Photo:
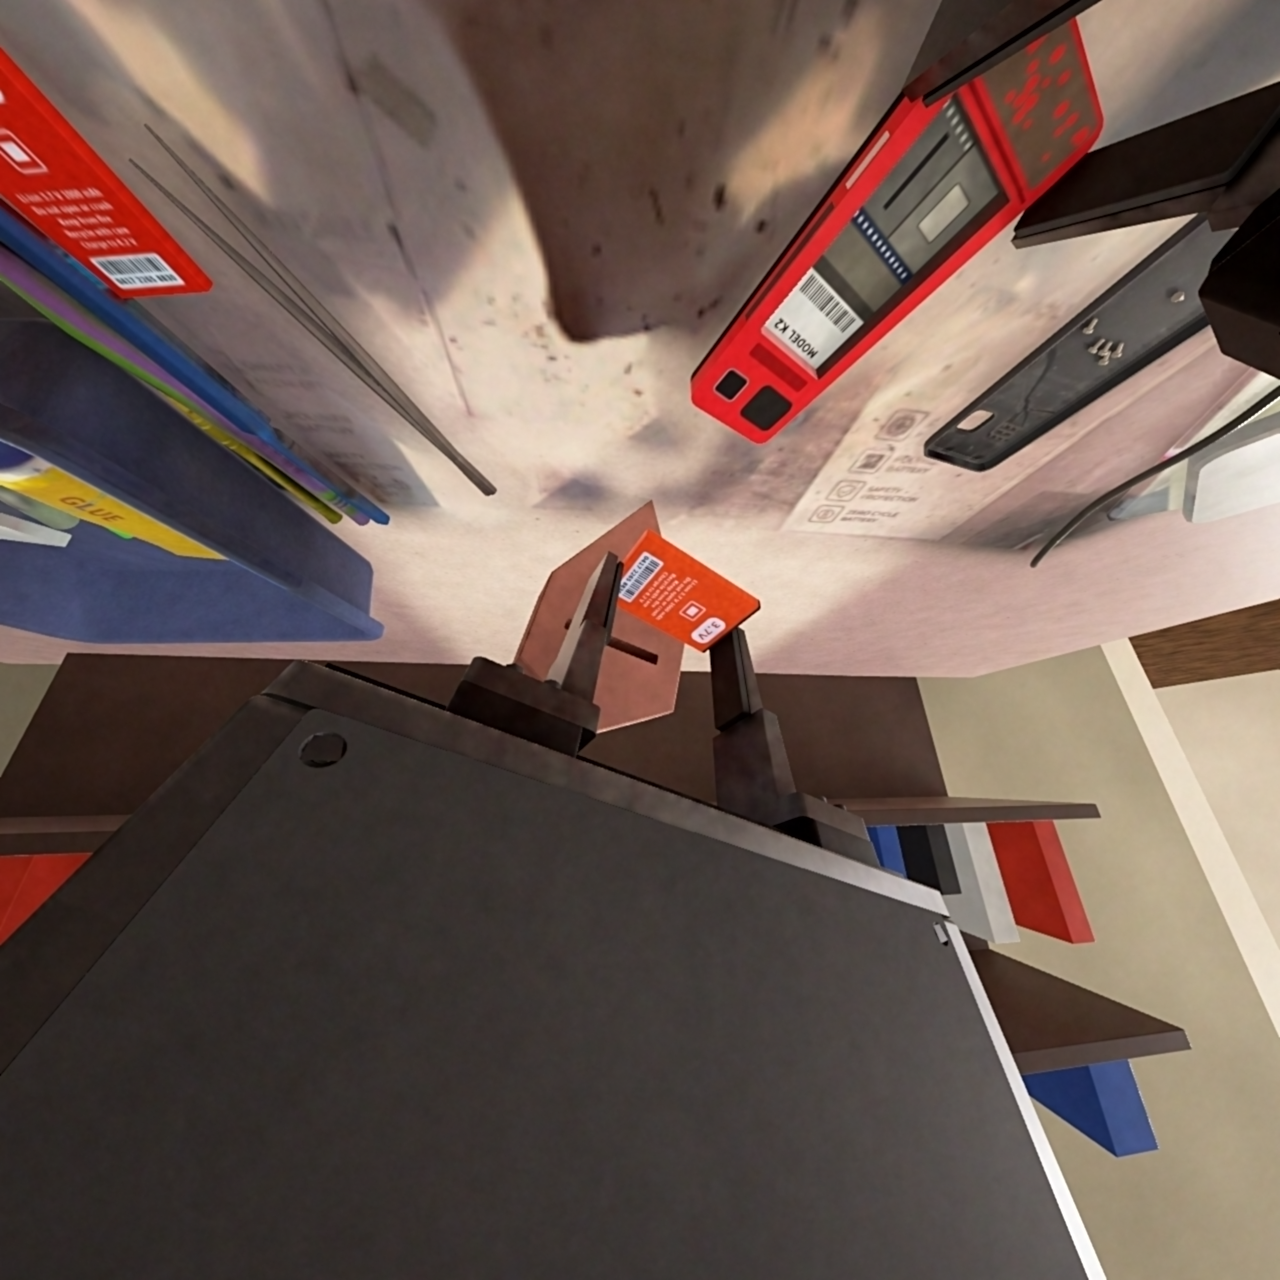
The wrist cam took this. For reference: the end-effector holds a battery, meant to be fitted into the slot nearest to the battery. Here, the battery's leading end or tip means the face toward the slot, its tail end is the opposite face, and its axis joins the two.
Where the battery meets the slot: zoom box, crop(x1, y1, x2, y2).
crop(530, 500, 780, 750)
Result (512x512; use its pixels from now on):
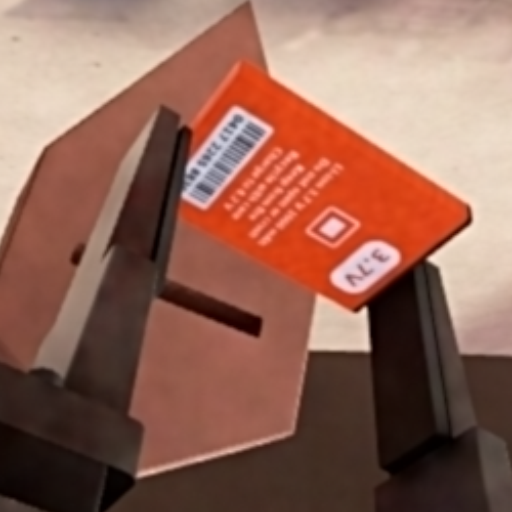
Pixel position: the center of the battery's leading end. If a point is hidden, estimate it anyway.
[255, 251]
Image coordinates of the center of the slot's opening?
[171, 291]
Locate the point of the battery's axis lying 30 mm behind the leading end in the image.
[350, 158]
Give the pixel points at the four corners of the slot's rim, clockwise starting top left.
[76, 240], [263, 318], [259, 339], [68, 262]
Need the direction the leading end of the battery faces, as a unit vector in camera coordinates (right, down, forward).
[-0.53, 0.52, 0.67]
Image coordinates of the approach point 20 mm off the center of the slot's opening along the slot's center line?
[204, 265]
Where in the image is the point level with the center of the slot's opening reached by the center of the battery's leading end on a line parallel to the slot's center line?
[175, 311]
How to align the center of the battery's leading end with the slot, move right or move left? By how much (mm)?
left, 1.2 mm
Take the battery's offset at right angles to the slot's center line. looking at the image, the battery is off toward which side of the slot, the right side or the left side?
the right side
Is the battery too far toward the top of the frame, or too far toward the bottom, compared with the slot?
Too far toward the bottom
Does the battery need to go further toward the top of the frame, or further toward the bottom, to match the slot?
Further toward the top
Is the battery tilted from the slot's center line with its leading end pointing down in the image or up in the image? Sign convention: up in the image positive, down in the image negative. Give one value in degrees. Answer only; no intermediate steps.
-15
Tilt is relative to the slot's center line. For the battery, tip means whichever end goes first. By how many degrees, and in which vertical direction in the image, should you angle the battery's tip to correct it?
15° up
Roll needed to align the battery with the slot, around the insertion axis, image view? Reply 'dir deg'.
ccw 4
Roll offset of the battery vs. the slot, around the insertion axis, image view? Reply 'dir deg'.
cw 4
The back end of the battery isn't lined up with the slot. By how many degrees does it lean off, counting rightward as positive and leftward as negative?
+7°
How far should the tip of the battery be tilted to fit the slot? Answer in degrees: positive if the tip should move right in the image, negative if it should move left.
+7°
